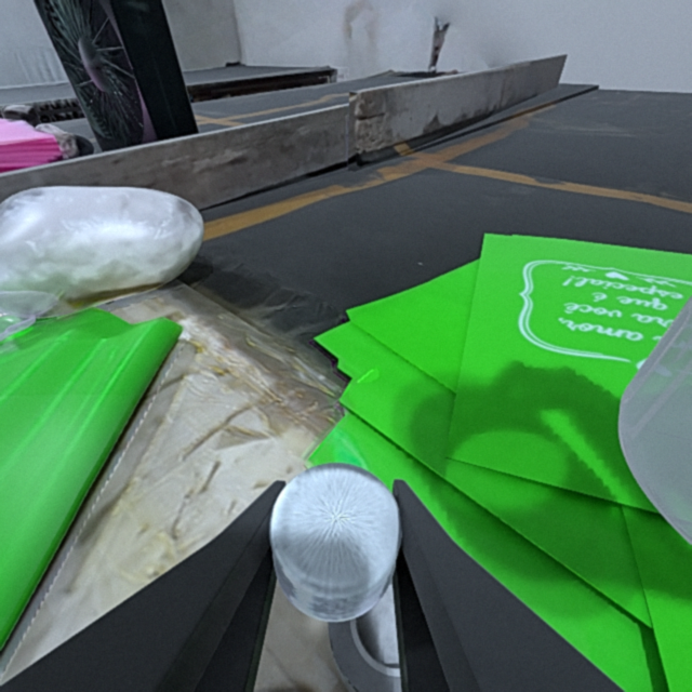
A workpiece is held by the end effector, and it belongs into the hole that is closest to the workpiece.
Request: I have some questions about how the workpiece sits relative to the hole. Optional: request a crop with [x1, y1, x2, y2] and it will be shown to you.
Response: [160, 412, 440, 692]
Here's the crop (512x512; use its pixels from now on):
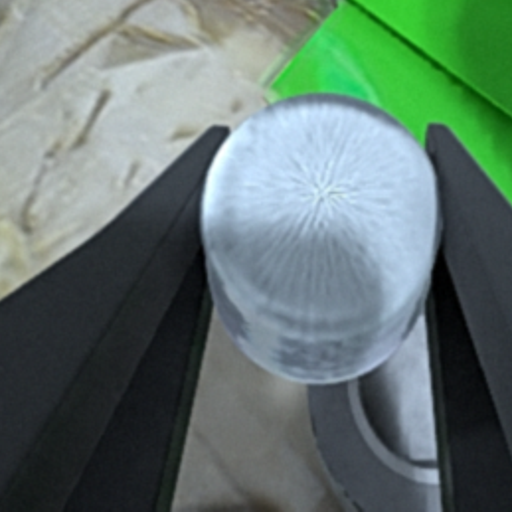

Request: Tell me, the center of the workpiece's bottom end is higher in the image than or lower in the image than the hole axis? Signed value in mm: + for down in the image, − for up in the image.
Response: 6.9

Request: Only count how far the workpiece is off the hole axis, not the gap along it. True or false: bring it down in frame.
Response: False

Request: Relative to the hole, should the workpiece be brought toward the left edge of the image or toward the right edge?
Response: It should be brought toward the right edge.

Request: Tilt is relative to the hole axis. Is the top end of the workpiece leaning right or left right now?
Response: Right

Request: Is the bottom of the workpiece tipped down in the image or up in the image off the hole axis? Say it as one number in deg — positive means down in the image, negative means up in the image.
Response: -1
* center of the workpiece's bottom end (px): (320,250)
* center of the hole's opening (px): (427,378)
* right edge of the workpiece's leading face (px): (430,251)
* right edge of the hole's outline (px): (497,377)
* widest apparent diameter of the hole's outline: 170 px
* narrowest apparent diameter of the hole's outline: 139 px

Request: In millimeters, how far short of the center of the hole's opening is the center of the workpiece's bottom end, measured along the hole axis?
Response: Can't tell exactly from nearly end-on: about 76 to 96 mm. A look from the side would help.
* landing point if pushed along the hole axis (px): (339,415)
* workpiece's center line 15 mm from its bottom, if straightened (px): (314,201)
